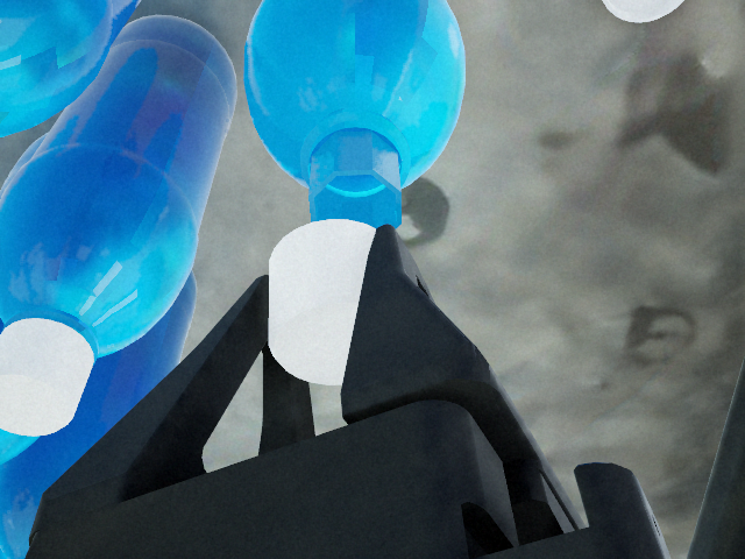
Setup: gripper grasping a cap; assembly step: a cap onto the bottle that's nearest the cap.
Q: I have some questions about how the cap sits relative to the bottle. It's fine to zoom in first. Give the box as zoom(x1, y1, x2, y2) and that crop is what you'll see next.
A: zoom(240, 130, 490, 380)
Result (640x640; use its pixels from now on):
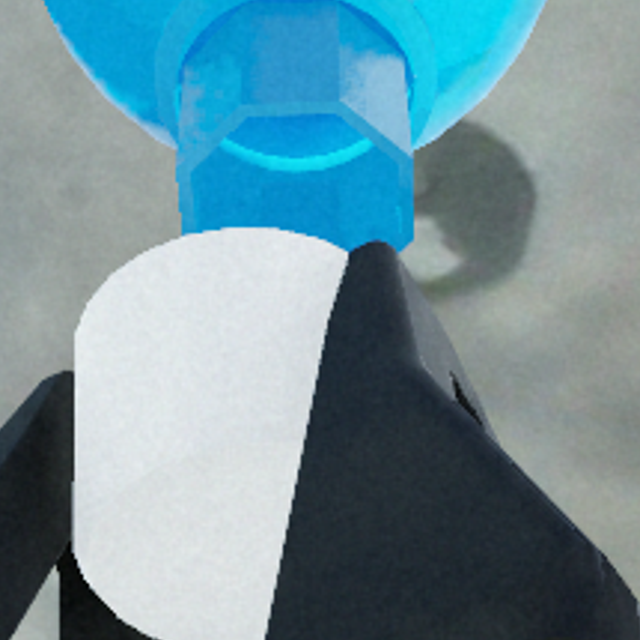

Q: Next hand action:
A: Swing the cap's rear end 4° left and 8° toward the camera, pivoting on its leading end. Move the cap 5 mm right and 2 mm toward the camera. Then push it straight on.
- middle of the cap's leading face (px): x=240, y=351
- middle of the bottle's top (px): x=296, y=204
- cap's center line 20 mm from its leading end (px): x=253, y=518
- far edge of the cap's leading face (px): x=239, y=461
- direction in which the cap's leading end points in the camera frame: [-0.09, -0.72, 0.69]
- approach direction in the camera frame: [-0.02, -0.62, 0.78]
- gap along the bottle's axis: 22 mm
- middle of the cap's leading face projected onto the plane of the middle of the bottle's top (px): x=244, y=222
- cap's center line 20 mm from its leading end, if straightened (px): x=236, y=495
